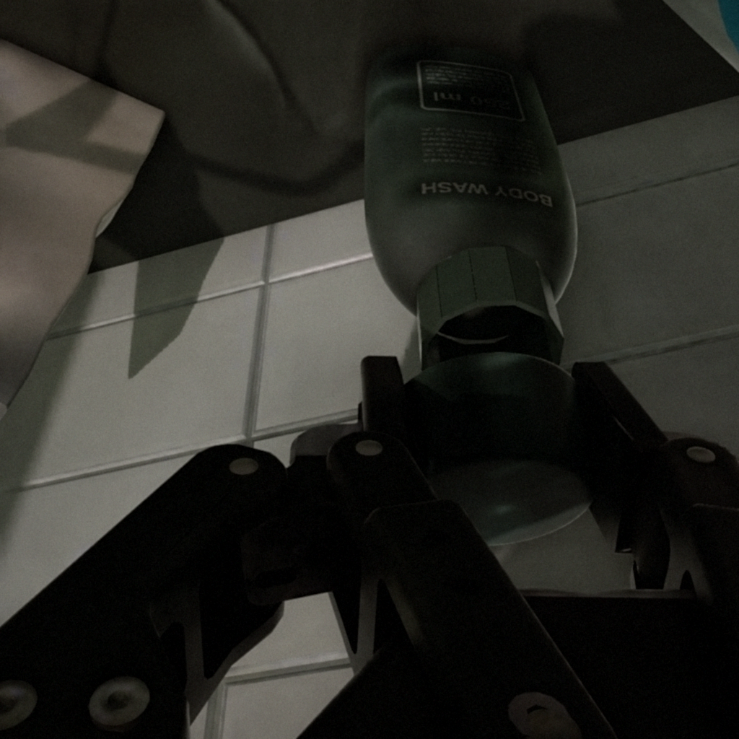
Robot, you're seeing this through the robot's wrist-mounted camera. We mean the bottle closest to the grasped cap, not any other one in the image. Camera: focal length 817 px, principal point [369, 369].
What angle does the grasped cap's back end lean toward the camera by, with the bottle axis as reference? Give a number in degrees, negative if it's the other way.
-6.6

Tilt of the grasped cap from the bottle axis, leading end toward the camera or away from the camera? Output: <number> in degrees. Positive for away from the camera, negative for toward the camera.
-6.6

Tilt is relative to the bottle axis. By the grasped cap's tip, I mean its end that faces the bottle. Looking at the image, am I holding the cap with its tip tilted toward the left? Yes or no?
No

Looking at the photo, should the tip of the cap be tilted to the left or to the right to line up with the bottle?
To the left.

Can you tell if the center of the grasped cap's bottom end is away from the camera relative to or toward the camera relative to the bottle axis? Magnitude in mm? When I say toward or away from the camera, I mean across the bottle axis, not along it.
toward, 9.7 mm
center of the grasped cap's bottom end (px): [485, 403]
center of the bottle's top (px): [491, 354]
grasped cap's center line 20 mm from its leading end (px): [496, 489]
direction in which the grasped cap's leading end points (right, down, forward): [-0.02, -0.78, 0.62]
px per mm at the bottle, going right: 4.4
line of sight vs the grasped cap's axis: 54.3°
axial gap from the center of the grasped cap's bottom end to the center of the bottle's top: 23.3 mm
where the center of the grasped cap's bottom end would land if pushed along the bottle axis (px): [472, 326]
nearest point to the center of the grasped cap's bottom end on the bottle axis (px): [505, 431]
